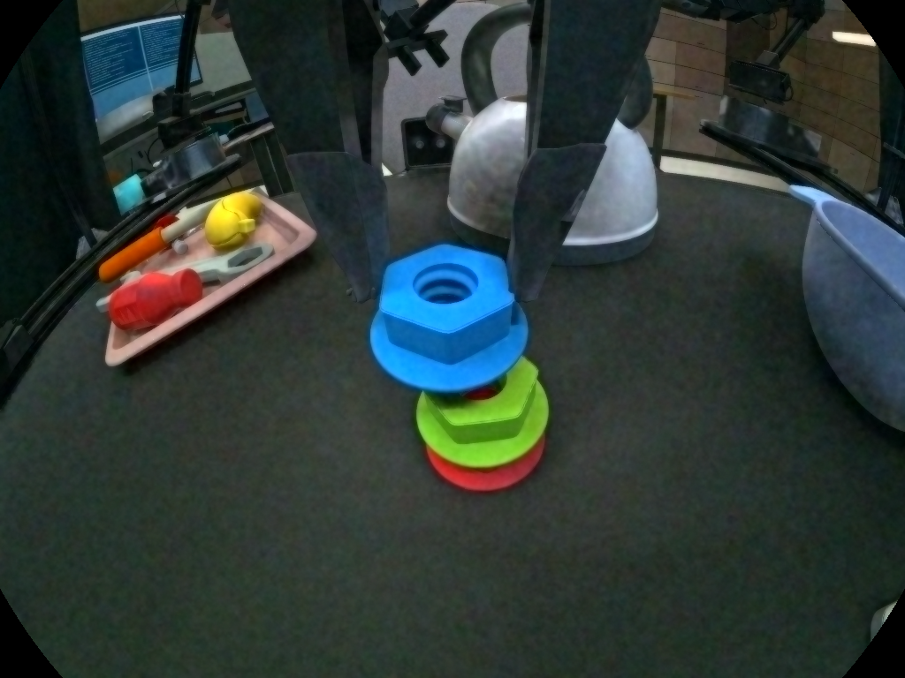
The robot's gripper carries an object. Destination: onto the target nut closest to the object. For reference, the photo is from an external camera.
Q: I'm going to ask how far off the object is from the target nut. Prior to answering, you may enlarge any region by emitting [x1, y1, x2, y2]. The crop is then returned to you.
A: [340, 190, 640, 490]
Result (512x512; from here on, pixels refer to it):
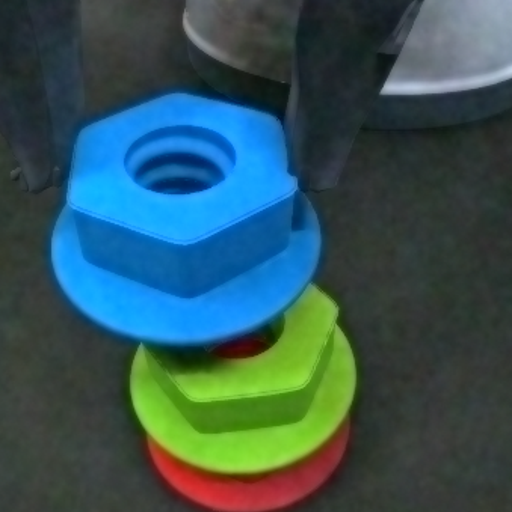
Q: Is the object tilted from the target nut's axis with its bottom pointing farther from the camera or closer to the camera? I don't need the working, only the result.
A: farther
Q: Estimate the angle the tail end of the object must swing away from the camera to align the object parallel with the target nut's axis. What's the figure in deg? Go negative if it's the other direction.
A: 4
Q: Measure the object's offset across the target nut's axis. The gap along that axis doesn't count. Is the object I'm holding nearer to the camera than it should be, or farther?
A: It's farther than it should be.
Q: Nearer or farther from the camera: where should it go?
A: nearer
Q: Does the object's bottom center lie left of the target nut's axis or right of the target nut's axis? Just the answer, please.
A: left
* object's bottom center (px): [185, 237]
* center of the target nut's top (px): [237, 319]
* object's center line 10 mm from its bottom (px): [181, 177]
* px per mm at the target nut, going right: 7.4
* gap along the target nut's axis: 11.6 mm
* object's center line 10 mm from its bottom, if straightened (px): [175, 174]
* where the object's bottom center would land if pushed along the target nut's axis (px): [195, 298]
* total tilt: 5°
